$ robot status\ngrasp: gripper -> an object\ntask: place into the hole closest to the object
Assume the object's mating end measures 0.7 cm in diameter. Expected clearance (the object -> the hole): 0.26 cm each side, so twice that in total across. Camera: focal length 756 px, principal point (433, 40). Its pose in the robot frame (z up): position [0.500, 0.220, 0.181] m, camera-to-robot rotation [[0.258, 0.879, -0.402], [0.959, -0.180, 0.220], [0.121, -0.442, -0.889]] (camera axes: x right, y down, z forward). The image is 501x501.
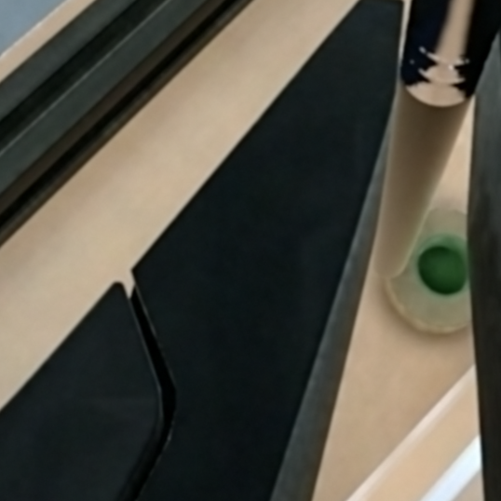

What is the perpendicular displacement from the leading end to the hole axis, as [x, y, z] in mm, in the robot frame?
[0.8, 13.9, 0.0]
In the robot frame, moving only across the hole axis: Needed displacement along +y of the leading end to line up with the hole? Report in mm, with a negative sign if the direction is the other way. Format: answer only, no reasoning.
+14
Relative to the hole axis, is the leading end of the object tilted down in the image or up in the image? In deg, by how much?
1.7° down
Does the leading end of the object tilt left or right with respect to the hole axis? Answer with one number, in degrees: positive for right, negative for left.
+0.5
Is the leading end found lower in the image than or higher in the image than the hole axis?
Lower
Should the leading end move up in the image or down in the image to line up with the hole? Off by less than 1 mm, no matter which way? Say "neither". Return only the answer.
Up
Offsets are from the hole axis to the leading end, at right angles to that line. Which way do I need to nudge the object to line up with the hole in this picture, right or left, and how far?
Right, 14 mm
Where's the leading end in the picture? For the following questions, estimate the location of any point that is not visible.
(387, 262)
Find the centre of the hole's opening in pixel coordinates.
(445, 265)
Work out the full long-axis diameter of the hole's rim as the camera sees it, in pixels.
59
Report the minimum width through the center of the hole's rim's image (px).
56
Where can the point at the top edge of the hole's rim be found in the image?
(445, 236)
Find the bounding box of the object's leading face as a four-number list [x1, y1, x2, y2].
[370, 244, 404, 279]
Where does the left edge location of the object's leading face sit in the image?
(370, 261)
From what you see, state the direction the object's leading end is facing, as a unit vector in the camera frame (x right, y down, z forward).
[-0.11, 0.47, 0.88]
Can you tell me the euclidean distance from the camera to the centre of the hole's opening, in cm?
17.0 cm
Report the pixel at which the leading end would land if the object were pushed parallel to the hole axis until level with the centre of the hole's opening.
(382, 277)
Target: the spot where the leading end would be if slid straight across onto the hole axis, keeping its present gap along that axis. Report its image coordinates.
(458, 248)
